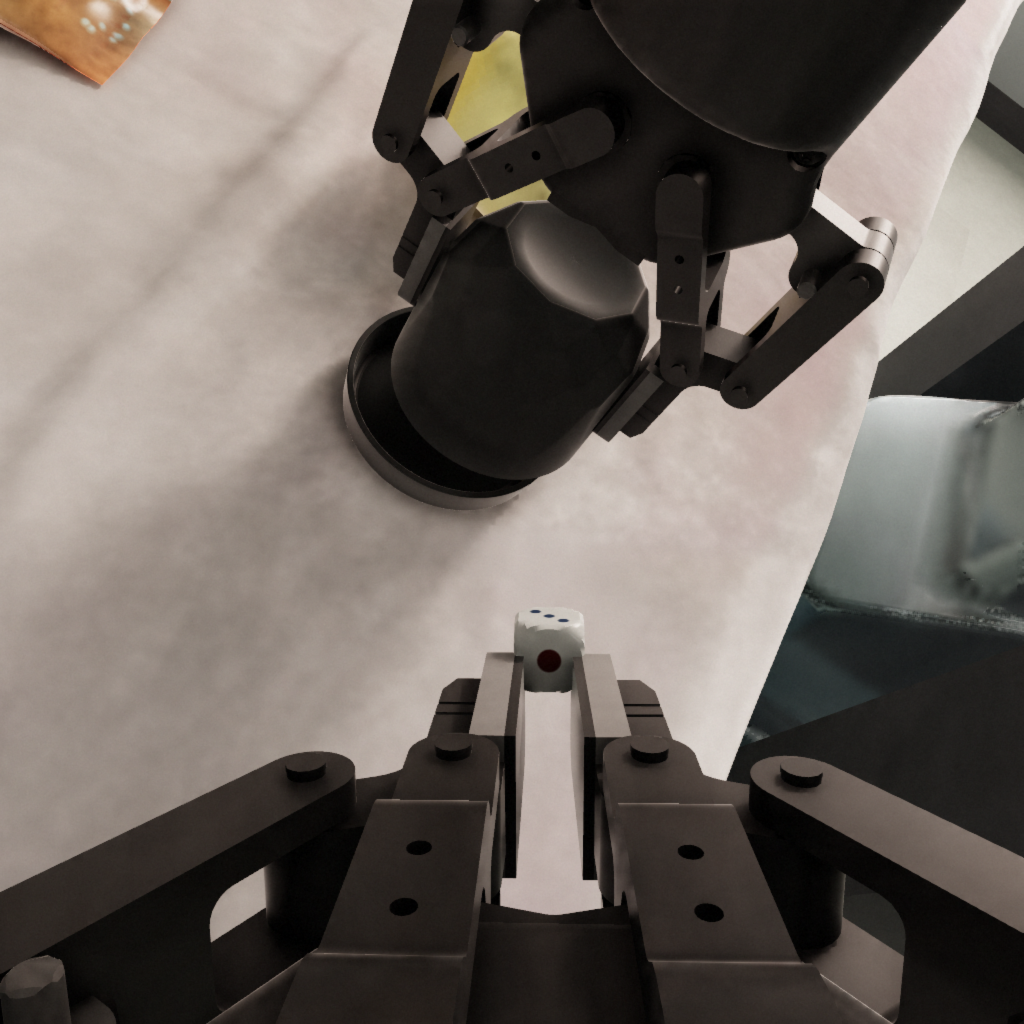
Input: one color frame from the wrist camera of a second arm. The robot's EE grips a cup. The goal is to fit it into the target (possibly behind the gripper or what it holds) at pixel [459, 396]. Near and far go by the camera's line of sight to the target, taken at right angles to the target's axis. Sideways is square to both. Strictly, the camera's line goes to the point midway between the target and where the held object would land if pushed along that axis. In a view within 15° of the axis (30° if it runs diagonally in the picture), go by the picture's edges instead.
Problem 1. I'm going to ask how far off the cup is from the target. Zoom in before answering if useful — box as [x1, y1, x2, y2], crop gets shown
[280, 210, 680, 610]
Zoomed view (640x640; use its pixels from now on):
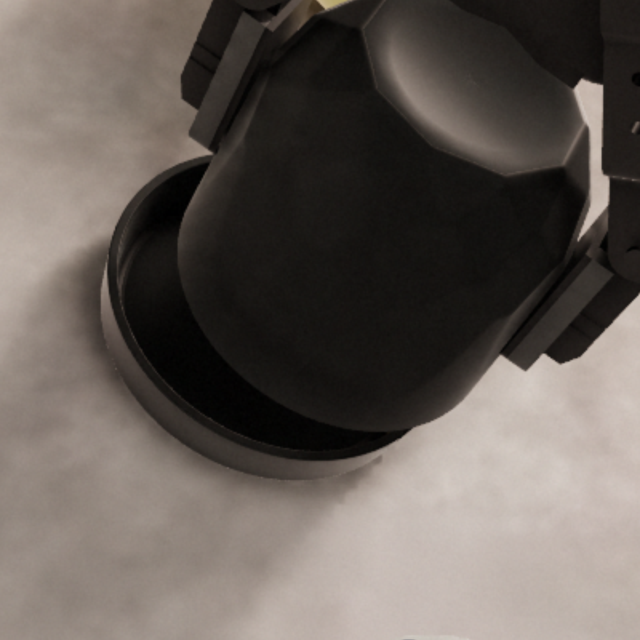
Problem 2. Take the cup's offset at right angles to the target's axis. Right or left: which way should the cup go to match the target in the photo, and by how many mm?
Left, 9 mm
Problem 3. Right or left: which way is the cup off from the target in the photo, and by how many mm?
Right, 9 mm
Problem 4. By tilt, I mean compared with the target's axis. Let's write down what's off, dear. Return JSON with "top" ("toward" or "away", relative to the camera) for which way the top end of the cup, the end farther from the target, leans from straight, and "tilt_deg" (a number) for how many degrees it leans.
{"top": "away", "tilt_deg": 3}
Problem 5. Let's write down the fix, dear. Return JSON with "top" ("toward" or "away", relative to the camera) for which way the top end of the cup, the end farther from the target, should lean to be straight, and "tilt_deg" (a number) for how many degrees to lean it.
{"top": "toward", "tilt_deg": 3}
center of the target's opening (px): (287, 298)
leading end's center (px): (339, 286)
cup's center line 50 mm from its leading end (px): (435, 139)
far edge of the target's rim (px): (354, 193)
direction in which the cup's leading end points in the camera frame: [-0.39, 0.47, 0.79]
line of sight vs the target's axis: 39 degrees
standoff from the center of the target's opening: 10 mm
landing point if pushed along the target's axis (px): (323, 310)
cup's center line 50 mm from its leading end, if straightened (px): (432, 145)
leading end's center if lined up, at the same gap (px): (302, 273)
